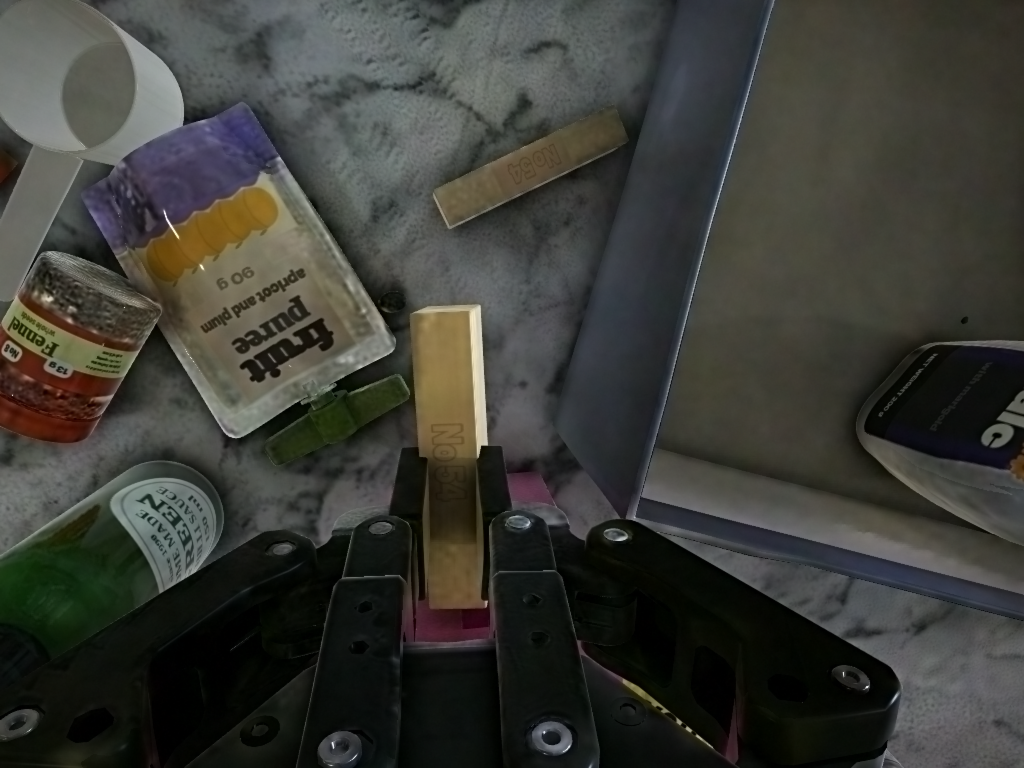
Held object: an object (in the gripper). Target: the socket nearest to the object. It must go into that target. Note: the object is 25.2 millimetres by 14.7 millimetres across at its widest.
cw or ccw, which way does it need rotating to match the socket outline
ccw

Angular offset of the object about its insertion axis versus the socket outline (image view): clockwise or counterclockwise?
clockwise

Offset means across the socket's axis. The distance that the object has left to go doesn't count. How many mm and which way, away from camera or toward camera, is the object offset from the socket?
2.7 mm toward the camera.

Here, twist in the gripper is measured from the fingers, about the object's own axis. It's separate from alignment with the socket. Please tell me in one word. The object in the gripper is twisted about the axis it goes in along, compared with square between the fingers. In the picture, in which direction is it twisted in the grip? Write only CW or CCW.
CW

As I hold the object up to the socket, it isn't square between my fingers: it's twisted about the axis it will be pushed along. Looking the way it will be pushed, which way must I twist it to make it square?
Counterclockwise

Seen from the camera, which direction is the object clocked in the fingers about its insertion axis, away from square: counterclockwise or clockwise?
clockwise

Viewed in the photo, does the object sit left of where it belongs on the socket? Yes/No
Yes
